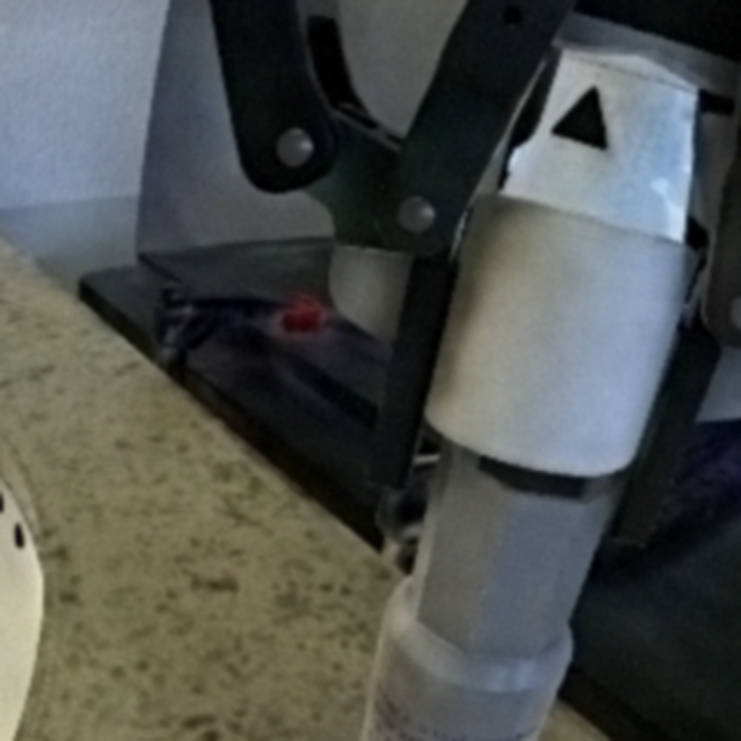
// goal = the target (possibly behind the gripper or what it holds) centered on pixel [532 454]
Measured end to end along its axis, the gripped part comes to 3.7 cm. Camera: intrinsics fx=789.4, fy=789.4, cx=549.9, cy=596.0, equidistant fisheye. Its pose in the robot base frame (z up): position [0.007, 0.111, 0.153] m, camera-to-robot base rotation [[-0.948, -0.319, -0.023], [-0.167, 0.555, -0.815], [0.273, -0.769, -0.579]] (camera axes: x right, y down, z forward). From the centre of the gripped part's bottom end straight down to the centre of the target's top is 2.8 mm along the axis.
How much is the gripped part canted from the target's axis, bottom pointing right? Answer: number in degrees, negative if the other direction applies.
+1
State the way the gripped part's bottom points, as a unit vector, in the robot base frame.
[-0.03, 0.12, -0.99]
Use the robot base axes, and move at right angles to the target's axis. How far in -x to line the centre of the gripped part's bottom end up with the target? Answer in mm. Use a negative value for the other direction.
+2.1
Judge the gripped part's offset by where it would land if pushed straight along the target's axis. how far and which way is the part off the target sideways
2.1 mm left
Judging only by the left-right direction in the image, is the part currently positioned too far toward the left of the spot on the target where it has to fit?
Yes
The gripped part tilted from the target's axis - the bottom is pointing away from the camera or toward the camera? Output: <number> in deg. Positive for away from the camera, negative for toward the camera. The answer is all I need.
-7
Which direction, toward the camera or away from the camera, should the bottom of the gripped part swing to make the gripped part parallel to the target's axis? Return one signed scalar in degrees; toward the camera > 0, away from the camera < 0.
-7
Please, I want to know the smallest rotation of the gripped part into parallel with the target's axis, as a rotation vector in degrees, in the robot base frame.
[-7, -2, 0]
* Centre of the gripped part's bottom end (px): (525, 434)
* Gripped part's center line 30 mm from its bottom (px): (574, 256)
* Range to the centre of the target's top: 13.0 cm
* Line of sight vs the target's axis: 64°
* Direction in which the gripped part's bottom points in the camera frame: [-0.26, 0.84, 0.48]
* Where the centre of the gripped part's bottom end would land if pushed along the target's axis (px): (520, 449)
